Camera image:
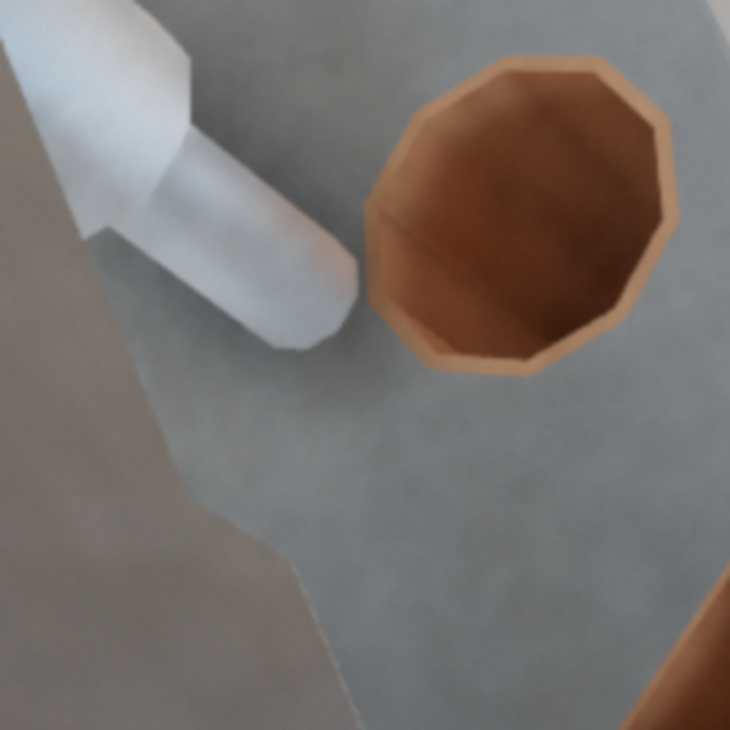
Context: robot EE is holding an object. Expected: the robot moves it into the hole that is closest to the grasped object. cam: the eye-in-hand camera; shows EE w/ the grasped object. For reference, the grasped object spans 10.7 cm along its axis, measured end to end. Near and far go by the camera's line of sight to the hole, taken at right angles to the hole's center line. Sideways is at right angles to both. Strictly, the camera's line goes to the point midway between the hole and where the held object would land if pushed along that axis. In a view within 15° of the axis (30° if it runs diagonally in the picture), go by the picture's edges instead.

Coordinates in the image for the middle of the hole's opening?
[515, 211]
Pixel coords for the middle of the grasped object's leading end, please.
[305, 293]
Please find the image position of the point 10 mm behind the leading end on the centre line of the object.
[164, 185]
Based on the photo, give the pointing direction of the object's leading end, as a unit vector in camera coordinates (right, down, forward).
[0.59, 0.46, 0.66]
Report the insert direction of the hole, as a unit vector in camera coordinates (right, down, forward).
[0.59, 0.45, 0.66]
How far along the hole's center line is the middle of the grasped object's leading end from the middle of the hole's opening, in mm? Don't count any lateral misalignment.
6.8 mm
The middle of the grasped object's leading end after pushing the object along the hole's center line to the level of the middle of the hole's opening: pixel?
[392, 358]
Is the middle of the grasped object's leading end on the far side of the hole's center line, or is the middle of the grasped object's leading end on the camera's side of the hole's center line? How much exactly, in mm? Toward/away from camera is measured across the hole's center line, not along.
0.2 mm to the far side
